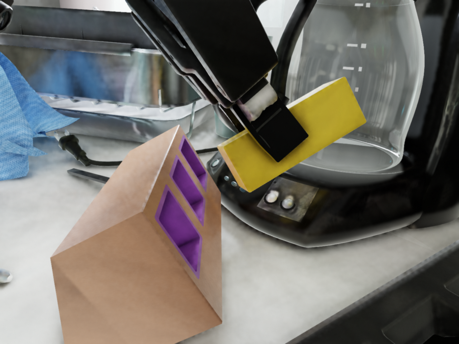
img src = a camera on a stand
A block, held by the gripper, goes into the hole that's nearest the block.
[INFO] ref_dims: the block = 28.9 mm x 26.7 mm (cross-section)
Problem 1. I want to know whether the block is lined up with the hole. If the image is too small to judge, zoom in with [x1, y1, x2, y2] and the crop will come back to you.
[110, 10, 390, 290]
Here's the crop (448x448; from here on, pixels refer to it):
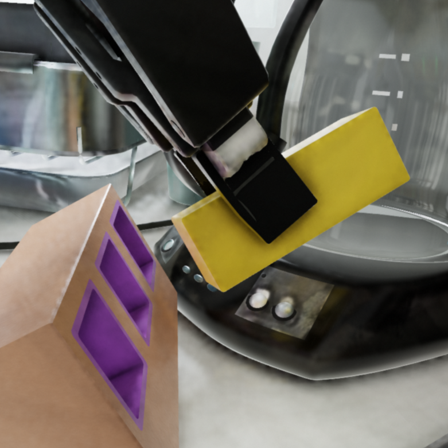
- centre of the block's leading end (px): (194,253)
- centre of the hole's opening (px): (126,286)
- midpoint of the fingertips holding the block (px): (270,217)
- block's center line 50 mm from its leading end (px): (311,184)
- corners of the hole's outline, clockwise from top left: (108,237), (149,301), (145,339), (99,267)
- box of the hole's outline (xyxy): [99, 237, 149, 339]
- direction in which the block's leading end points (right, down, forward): [-0.86, 0.51, -0.11]
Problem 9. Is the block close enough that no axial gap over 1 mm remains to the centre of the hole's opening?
no
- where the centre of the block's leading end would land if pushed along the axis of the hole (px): (129,286)
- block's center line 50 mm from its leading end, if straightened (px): (324,188)
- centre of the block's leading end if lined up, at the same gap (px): (192,253)
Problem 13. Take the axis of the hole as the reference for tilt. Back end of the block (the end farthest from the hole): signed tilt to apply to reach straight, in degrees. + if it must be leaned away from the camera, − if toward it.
-15°
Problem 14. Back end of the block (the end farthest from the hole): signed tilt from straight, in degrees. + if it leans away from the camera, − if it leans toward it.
15°
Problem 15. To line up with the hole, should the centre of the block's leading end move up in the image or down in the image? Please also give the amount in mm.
up, 0.5 mm
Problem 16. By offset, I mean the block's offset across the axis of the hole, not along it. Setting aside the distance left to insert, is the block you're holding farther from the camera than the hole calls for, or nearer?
Farther
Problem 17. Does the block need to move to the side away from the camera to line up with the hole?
No
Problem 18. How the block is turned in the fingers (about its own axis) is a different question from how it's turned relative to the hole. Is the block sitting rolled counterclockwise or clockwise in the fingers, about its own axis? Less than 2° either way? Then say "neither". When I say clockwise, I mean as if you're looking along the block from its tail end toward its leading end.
clockwise
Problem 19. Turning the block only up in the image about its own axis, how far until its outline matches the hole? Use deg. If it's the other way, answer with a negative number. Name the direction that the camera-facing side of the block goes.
-11
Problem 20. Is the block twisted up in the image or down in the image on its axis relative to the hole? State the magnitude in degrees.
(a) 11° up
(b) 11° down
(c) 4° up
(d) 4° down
a
